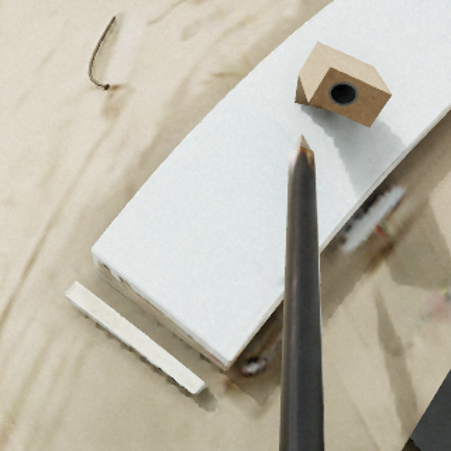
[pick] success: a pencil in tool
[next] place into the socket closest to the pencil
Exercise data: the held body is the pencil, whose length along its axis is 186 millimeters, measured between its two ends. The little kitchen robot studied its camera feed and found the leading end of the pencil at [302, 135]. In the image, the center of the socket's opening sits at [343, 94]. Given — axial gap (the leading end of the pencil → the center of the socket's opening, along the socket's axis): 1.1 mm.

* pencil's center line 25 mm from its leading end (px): [302, 173]
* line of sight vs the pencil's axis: 25°
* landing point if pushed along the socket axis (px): [301, 133]

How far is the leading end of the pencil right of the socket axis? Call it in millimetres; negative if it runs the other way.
-15

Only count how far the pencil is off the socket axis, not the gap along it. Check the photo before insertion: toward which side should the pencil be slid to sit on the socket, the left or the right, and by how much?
The right, 15 mm

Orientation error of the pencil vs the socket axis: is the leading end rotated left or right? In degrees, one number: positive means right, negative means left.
+6

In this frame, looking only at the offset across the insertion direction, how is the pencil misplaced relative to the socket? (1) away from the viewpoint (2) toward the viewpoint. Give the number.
1
